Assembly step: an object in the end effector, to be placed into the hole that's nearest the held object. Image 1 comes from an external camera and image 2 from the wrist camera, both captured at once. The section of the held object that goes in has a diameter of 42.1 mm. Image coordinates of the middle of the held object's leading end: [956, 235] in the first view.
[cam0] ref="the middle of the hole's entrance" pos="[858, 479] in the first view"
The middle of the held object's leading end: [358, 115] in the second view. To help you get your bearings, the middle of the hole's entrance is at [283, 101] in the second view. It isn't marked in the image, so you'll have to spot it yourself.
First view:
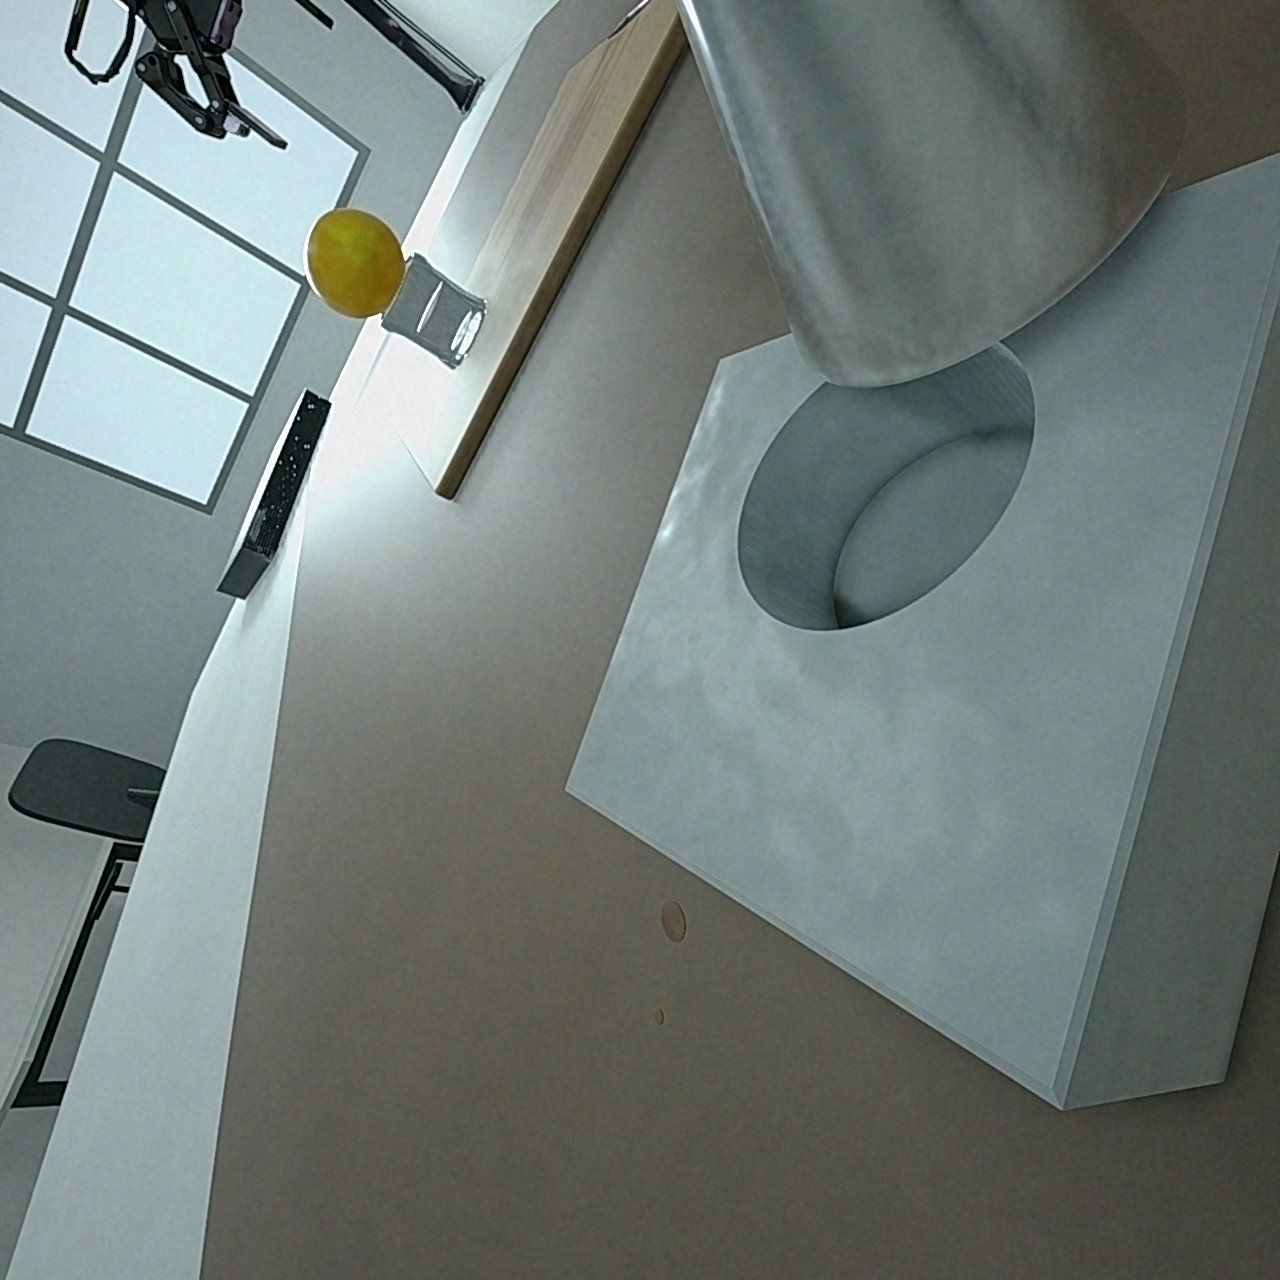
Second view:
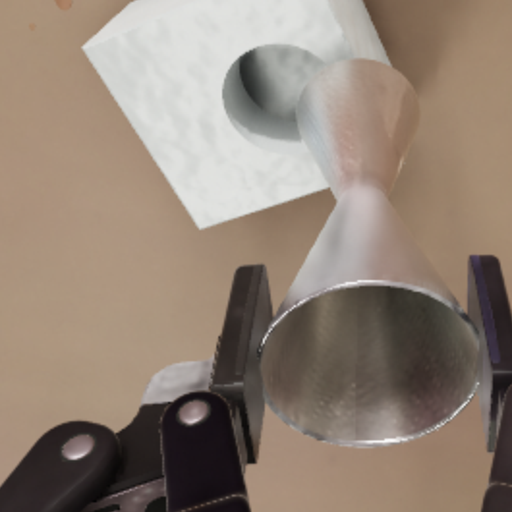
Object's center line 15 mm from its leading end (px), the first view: [897, 121]
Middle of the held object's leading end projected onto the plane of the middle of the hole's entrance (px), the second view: [361, 103]
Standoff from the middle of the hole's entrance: 9.2 mm

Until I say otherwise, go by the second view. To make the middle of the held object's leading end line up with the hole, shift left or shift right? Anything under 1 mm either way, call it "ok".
Left

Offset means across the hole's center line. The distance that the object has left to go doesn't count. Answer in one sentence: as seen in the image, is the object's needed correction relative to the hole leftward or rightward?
Its needed correction is leftward.
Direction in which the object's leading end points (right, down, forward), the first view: [0.69, 0.43, 0.58]
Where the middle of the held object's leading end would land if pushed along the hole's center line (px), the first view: [991, 285]
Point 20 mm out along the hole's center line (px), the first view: [761, 398]
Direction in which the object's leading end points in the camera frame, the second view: [-0.05, -0.51, 0.86]

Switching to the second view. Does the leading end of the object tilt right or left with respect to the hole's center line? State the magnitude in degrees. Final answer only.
Left, 6 degrees

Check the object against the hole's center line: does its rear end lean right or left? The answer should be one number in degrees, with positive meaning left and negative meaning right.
-6
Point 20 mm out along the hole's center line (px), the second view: [272, 127]
